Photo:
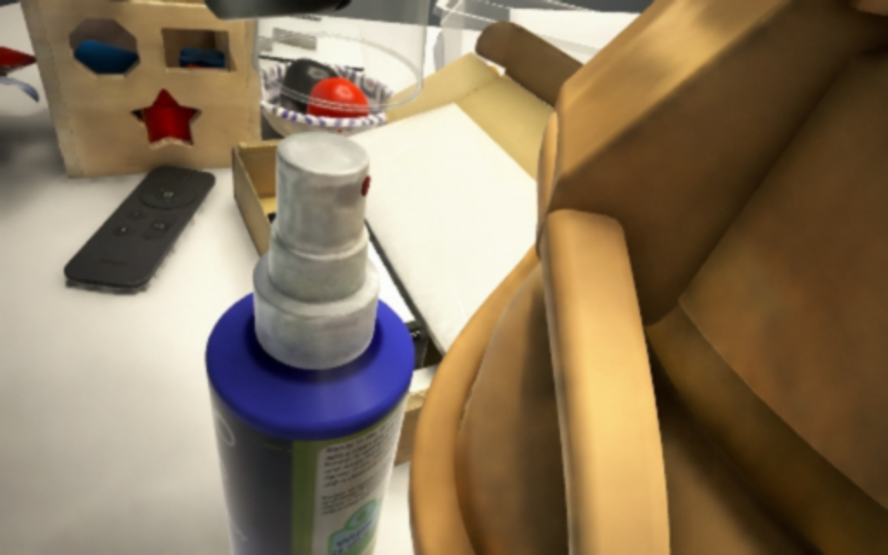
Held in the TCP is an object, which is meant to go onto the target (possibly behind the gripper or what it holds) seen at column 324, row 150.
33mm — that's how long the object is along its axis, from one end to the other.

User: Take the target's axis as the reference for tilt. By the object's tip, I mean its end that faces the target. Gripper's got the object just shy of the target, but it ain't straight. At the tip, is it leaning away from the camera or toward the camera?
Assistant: Away
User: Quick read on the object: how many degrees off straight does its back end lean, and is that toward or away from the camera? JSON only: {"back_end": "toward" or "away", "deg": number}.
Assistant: {"back_end": "toward", "deg": 5.2}
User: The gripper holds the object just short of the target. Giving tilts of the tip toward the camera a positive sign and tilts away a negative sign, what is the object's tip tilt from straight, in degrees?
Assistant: -5.2°
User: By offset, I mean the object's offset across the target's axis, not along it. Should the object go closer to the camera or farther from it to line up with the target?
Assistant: Farther
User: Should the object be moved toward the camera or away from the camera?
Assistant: away from the camera
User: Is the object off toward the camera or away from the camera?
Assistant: toward the camera
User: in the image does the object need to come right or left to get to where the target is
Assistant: left
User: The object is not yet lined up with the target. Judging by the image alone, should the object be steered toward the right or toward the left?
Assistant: Toward the left
